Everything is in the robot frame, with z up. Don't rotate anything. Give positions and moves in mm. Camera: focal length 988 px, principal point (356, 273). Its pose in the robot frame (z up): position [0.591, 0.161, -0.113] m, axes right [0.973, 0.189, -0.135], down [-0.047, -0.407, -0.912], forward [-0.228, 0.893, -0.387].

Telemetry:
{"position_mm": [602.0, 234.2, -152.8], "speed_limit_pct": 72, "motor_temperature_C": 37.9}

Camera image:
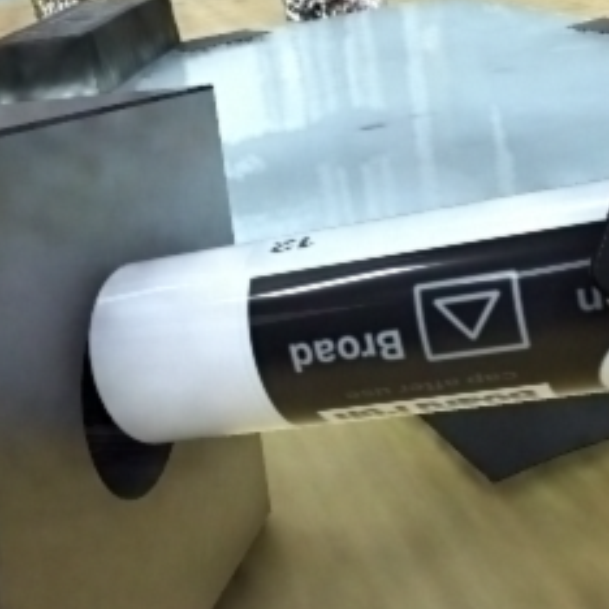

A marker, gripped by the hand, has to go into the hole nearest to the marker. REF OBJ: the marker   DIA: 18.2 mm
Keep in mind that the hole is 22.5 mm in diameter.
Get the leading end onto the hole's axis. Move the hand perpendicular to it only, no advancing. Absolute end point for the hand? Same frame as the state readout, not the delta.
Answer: [602.0, 235.1, -157.4]

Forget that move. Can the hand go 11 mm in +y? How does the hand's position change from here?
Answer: [0.0, 11.0, 0.0]
